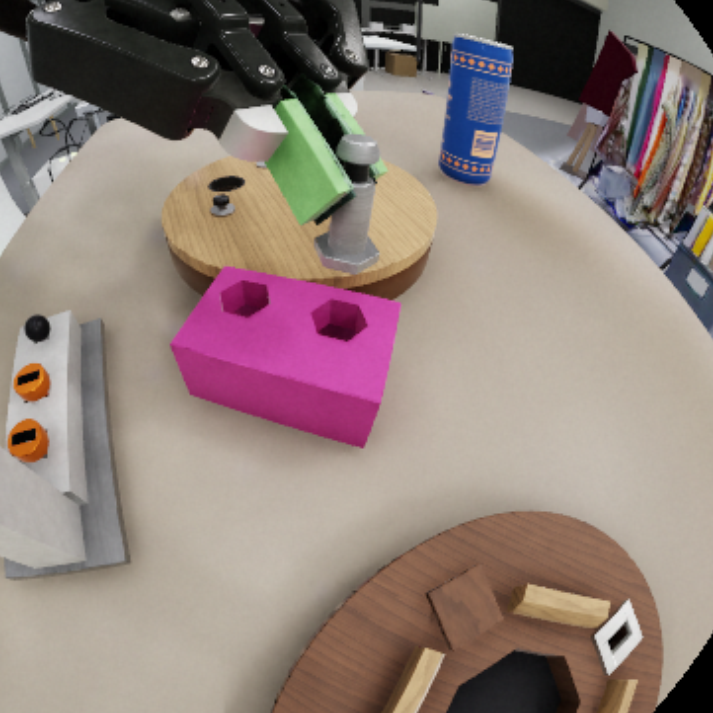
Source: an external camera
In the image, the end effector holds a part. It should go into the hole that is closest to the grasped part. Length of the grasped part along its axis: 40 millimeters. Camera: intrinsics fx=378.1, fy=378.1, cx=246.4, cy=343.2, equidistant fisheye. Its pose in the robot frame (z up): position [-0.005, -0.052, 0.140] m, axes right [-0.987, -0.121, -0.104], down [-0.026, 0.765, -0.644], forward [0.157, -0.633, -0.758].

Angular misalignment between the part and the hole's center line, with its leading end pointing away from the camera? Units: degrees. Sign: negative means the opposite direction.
-2
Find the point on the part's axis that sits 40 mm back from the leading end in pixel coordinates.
(359, 139)
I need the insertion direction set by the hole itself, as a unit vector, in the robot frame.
[0.00, 0.00, -1.00]
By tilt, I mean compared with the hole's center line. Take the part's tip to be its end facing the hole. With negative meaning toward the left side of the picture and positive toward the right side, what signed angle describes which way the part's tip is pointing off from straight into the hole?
-3°
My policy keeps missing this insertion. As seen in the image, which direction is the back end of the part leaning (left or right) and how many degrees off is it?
Right, 3 degrees
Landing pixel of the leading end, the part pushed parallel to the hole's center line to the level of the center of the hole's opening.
(339, 319)
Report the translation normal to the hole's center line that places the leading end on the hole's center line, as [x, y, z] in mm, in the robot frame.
[0.1, -0.2, 0.0]
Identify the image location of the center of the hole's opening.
(339, 319)
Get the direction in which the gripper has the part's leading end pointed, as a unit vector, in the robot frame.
[0.06, 0.03, -1.00]
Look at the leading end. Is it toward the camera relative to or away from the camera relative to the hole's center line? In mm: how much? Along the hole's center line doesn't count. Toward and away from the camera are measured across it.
toward, 0.2 mm
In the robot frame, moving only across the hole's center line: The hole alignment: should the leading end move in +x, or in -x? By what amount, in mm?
+x, 0.1 mm
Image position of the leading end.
(345, 256)
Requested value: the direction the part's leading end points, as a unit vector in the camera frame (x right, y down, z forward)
[0.04, 0.66, 0.75]
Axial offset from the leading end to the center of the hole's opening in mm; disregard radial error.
29.7 mm
